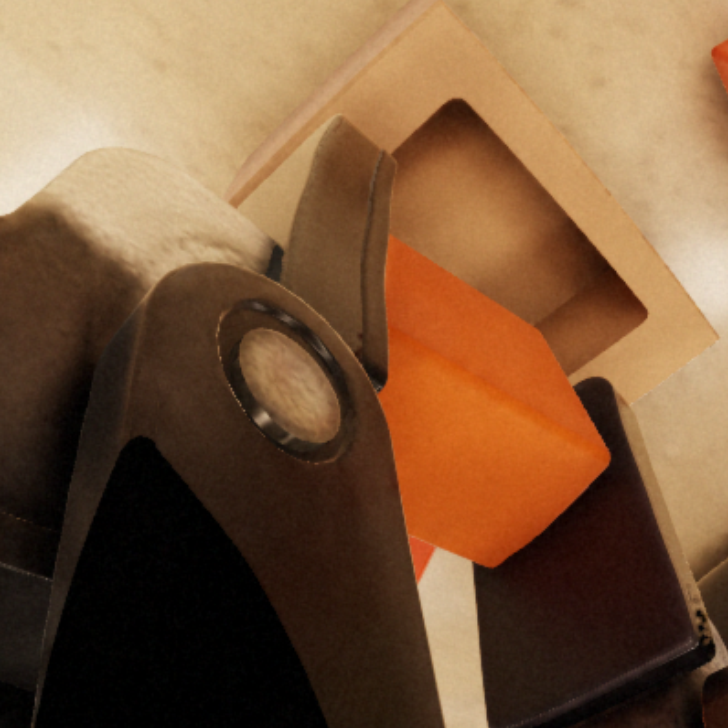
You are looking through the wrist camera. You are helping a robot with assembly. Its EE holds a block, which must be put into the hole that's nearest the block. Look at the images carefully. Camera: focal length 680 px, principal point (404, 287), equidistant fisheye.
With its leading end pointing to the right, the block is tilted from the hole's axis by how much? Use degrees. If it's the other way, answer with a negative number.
-8

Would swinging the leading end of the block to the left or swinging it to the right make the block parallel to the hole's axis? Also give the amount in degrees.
8° right

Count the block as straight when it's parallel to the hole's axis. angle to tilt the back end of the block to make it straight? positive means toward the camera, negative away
-5°

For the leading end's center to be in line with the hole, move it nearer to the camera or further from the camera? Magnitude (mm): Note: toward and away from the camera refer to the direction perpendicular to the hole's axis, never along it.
2 mm nearer

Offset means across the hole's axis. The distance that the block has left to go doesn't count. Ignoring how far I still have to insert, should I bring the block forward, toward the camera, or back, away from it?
I should bring it forward.

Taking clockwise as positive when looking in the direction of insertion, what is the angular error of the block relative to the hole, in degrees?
-11°

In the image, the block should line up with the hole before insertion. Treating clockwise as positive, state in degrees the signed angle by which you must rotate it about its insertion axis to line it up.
+11°

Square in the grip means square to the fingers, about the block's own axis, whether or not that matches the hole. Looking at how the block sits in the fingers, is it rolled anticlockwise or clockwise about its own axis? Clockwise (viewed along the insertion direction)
anticlockwise

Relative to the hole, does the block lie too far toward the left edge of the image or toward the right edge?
It lies too far toward the left edge.
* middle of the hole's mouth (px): (496, 271)
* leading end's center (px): (385, 318)
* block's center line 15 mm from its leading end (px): (401, 379)
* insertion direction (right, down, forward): [-0.02, -0.48, 0.88]
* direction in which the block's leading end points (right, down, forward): [-0.14, -0.39, 0.91]
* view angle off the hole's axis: 29°
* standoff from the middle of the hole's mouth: 4 mm
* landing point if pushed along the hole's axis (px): (386, 302)
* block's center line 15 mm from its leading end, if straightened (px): (385, 391)
